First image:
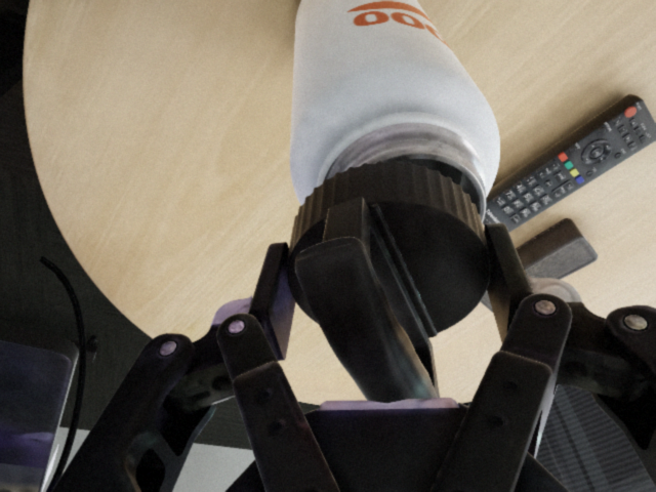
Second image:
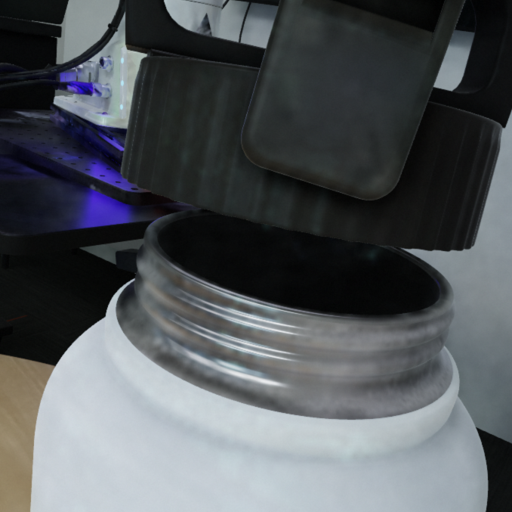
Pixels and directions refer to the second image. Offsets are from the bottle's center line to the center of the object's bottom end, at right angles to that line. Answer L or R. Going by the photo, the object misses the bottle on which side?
L
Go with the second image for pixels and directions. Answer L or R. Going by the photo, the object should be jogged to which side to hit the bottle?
R
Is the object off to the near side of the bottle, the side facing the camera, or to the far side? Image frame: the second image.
far
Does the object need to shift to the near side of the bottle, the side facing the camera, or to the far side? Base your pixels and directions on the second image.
near
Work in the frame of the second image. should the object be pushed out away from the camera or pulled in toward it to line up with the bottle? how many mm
pulled in toward the camera, 9.9 mm
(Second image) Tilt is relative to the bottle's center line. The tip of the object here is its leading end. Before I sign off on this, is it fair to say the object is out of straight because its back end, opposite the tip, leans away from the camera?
Yes
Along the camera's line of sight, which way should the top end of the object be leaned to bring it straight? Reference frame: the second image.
Toward the camera
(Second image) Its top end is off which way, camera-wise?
Away from the camera.
